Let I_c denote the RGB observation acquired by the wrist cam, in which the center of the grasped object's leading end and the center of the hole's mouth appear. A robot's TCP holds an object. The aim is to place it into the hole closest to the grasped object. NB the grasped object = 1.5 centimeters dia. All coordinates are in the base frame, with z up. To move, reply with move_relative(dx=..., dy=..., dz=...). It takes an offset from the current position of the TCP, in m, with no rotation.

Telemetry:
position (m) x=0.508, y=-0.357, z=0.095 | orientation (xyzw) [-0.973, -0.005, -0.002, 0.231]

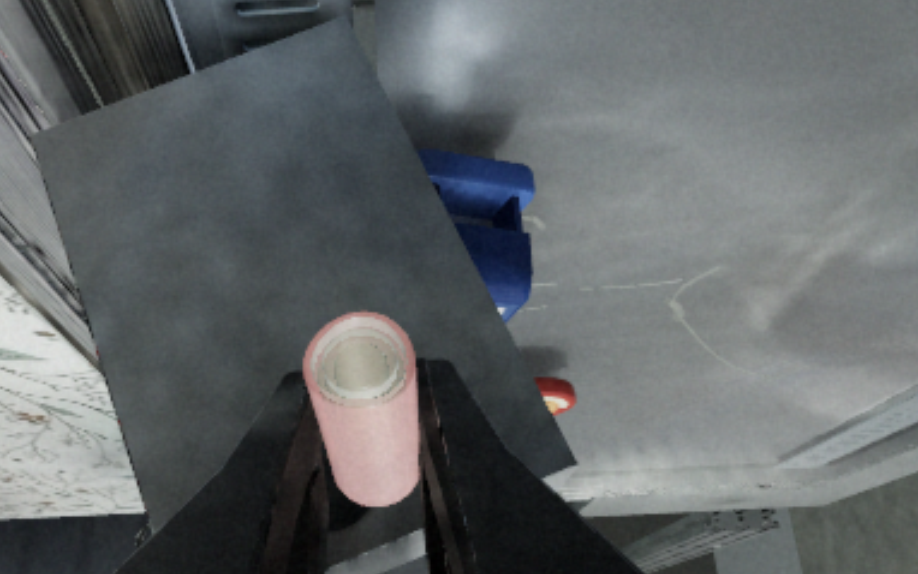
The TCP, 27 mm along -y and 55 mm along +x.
move_relative(dx=0.055, dy=-0.027, dz=0.000)
